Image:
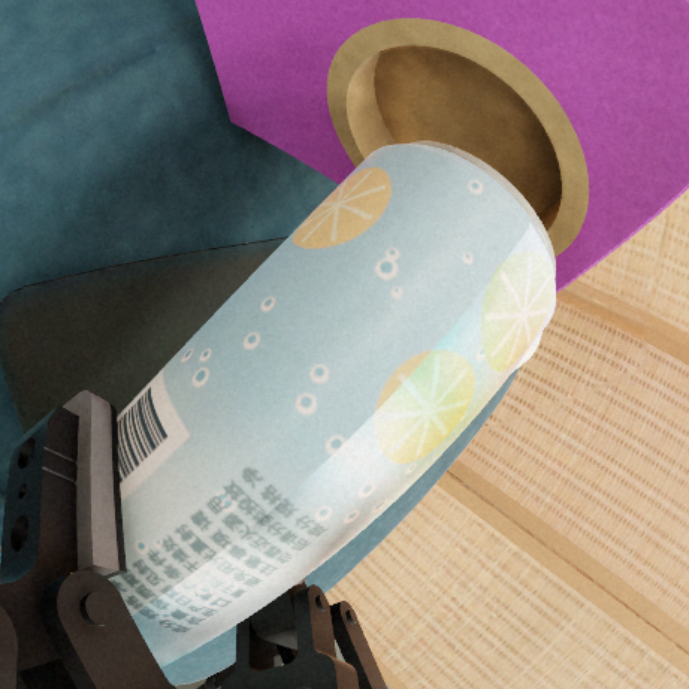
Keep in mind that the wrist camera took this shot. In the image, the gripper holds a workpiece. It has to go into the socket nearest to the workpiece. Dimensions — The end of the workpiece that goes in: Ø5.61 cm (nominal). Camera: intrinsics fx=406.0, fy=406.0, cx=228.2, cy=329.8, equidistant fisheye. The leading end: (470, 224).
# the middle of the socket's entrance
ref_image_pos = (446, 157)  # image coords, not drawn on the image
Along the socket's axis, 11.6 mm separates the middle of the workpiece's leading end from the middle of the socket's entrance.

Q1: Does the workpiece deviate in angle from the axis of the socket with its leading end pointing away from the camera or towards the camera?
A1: towards

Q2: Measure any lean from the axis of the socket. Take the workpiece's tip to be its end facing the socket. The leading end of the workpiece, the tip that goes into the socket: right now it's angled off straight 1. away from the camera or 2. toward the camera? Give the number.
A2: 2

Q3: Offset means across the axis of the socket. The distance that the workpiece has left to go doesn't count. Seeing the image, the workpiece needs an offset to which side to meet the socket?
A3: The left

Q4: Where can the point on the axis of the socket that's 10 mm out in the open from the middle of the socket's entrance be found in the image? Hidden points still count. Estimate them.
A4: (427, 180)

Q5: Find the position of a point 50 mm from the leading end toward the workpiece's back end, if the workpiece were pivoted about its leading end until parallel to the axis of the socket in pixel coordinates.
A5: (343, 391)

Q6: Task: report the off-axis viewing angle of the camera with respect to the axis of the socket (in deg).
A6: 47°

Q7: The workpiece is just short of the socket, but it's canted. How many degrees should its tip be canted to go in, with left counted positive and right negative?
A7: +4°

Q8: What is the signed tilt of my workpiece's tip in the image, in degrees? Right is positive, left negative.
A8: 4°

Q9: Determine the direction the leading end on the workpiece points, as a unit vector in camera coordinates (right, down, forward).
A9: [0.70, -0.71, -0.08]

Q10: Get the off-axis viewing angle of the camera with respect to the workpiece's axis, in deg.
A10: 60°

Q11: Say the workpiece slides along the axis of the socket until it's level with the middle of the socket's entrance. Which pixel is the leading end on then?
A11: (489, 195)

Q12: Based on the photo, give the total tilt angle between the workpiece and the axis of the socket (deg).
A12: 9°
